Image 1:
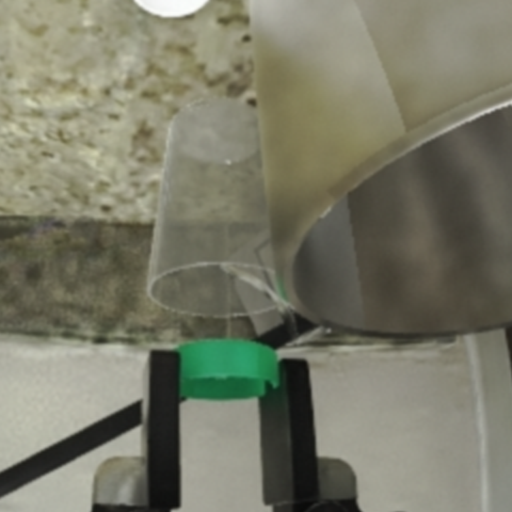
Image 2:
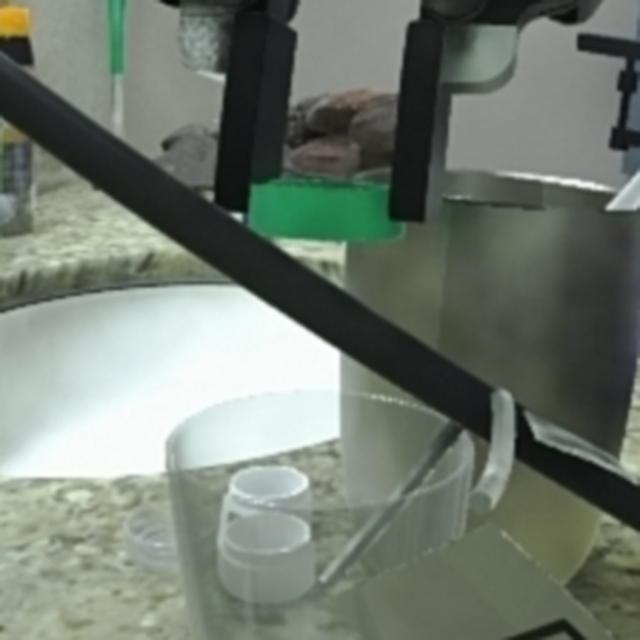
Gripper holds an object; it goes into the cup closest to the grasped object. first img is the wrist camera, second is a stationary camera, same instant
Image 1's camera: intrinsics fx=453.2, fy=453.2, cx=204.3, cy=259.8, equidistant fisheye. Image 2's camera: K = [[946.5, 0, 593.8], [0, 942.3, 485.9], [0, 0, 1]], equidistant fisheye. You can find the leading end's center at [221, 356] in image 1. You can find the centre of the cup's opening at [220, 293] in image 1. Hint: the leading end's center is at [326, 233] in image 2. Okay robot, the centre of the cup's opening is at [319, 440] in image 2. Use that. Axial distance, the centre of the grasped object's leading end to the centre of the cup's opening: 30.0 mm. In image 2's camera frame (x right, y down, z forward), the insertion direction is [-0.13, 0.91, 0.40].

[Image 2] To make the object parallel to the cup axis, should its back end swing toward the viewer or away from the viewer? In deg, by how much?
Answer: toward, 4°

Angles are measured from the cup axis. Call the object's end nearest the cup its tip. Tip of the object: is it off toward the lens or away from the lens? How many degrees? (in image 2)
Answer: Toward the lens, 4°

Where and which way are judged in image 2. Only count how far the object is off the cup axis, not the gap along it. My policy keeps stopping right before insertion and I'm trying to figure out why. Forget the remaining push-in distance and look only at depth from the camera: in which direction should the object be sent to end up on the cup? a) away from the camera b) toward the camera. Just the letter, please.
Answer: b

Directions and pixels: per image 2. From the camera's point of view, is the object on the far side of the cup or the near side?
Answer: The far side

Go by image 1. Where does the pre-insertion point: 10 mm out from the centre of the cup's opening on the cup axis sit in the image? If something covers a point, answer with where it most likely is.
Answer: [221, 320]

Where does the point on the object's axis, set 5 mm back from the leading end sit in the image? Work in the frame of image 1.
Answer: [221, 373]

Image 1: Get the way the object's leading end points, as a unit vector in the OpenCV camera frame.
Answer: [0.01, -0.87, 0.48]

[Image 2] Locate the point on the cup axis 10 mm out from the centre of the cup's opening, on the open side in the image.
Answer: [320, 383]

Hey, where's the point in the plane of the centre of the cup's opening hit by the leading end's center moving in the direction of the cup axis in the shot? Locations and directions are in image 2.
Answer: [319, 382]

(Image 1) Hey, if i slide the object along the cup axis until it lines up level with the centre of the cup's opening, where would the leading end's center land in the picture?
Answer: [221, 256]

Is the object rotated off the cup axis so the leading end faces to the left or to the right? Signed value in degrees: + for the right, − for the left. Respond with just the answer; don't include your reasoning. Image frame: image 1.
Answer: 0

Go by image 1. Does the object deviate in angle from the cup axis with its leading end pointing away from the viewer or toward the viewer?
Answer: away

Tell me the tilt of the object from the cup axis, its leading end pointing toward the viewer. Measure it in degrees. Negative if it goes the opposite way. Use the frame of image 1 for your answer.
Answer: -4
